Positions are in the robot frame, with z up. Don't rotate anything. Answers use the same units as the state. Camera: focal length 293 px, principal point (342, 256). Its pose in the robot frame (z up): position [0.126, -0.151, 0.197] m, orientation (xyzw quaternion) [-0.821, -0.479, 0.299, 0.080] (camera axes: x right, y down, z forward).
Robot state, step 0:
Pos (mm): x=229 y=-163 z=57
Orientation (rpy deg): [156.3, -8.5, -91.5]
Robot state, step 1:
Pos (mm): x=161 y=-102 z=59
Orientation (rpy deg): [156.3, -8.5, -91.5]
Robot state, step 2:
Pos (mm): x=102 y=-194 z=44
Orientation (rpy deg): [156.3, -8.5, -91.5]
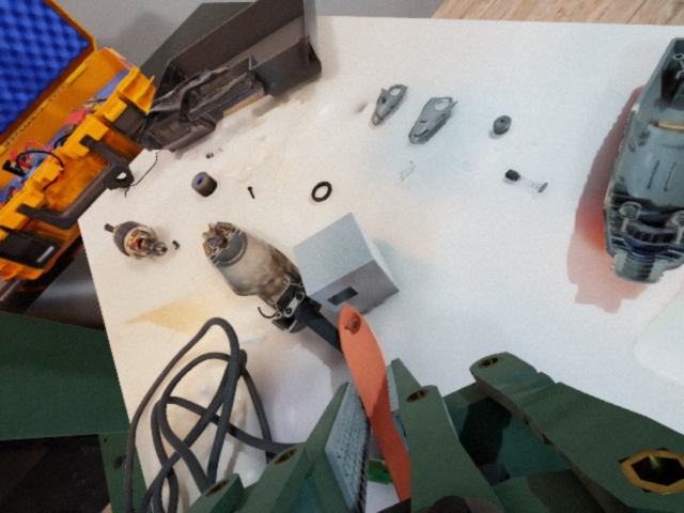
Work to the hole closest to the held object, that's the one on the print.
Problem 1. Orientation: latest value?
[156.3, -8.5, -91.5]
